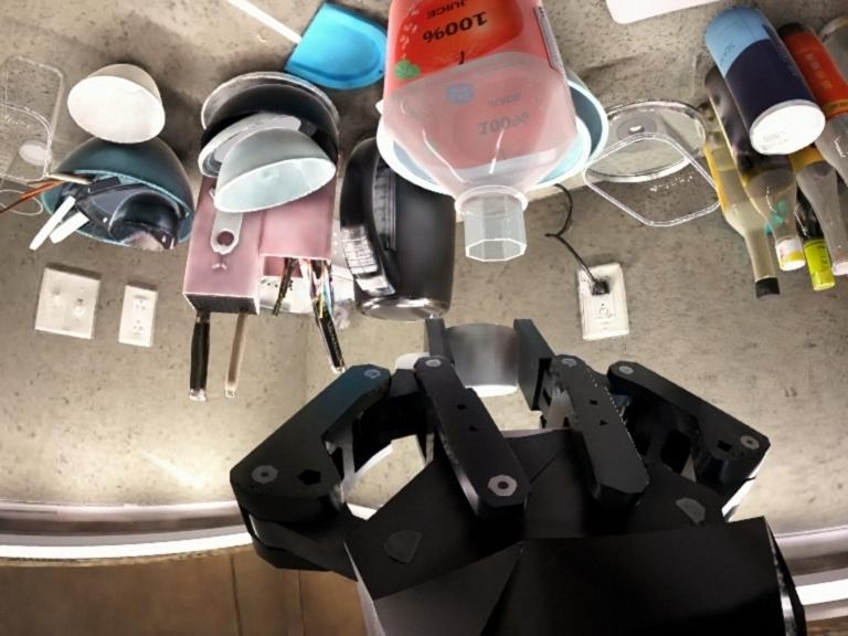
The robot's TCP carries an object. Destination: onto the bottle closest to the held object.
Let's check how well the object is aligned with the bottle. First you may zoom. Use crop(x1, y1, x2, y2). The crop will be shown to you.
crop(290, 140, 570, 420)
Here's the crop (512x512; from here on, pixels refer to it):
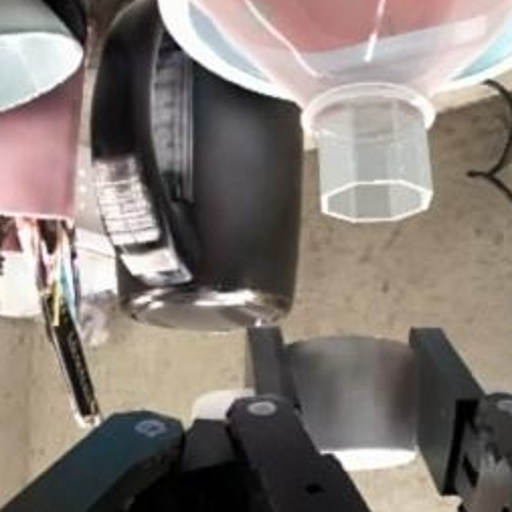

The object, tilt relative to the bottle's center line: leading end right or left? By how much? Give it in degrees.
left, 1°

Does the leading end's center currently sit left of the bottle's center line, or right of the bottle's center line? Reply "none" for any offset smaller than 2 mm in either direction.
left

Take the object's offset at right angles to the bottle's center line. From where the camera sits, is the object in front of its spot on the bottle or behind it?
behind

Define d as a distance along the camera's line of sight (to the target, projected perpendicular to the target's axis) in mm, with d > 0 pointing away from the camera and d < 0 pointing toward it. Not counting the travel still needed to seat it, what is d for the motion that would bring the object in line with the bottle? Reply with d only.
-2.5

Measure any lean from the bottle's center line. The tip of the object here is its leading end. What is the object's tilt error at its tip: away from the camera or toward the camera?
The tip is off by 5° away from the camera.

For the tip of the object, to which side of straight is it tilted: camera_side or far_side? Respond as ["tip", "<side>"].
["tip", "far_side"]

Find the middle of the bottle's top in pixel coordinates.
(375, 202)

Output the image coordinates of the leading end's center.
(340, 355)

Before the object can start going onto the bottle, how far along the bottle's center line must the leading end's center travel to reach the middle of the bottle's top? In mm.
34.8 mm

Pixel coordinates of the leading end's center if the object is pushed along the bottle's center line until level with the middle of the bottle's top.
(335, 208)

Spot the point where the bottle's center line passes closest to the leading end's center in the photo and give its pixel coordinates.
(383, 352)

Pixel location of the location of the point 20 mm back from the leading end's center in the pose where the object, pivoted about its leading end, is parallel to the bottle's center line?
(343, 445)

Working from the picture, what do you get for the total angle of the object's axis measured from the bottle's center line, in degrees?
5°
